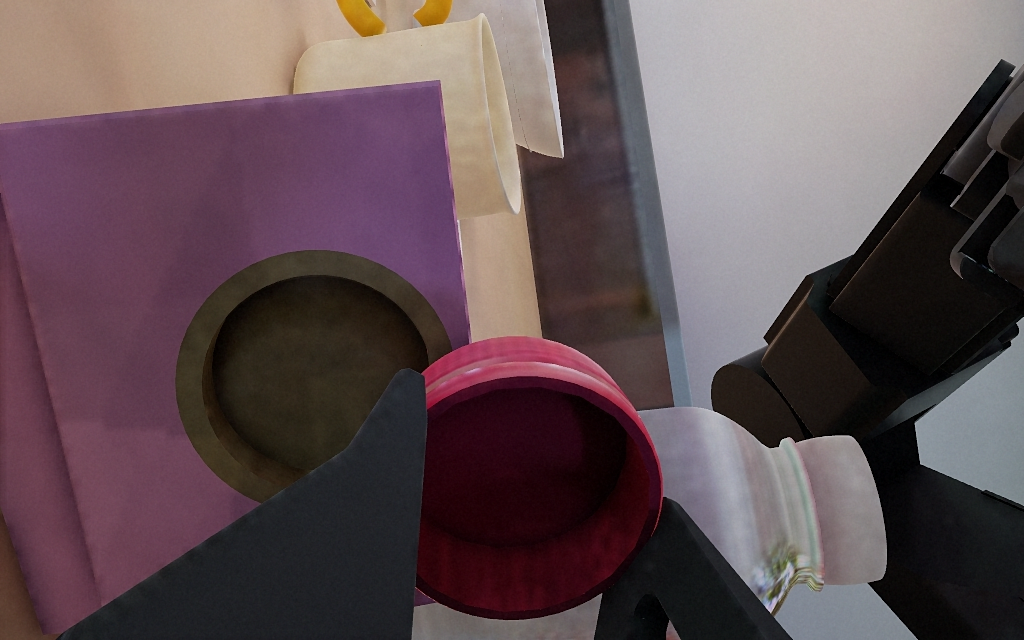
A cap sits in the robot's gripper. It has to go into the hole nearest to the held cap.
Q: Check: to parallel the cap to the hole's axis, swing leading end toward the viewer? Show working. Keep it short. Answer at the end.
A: Leading end at [510, 444]
10 mm back along its center line: [516, 476]
If it were straight, that would be at [522, 467]
The difference has a component of 8.7 px away from the viewer
At about 6.13 px/mm, that's 8.7 / 6.13 = 1.4 mm
Its rear end leans asin(1.4 / 10) = 8° that way, so its leading end points toward the viewer
Answer: No
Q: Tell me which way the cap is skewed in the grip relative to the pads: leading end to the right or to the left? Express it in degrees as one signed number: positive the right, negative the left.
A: -1
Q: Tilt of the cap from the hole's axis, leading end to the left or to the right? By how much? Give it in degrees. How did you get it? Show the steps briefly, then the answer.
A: Leading end at [510, 444]
10 mm back along its center line: [516, 476]
If it were straight, that would be at [522, 467]
The difference has a component of 7.0 px to the left
At about 6.54 px/mm, that's 7.0 / 6.54 = 1.1 mm
Its rear end leans asin(1.1 / 10) = 6° that way, so its leading end points to the right
Answer: Right, 6°
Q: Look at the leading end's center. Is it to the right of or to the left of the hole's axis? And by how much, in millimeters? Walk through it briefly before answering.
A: Leading end at [510, 444], hole at [320, 386]
Gap along the axis ≈ 27.6 mm
Pushed straight in, it lands at [487, 394]
Its miss has a component of 163.5 px to the right
Scale that way ≈ 5.27 px/mm
Offset = 163.5 / 5.27 = 31.0 mm
Answer: Right, 31.0 mm
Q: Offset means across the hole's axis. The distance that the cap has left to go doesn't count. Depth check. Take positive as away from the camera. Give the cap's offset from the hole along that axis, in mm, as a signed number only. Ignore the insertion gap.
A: +7.2
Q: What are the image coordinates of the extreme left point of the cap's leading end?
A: [390, 459]
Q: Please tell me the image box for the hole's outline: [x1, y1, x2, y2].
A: [202, 275, 432, 491]
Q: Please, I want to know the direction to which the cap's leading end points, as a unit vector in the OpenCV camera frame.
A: [-0.08, -0.36, 0.93]
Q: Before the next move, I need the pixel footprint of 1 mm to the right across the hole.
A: 5.4
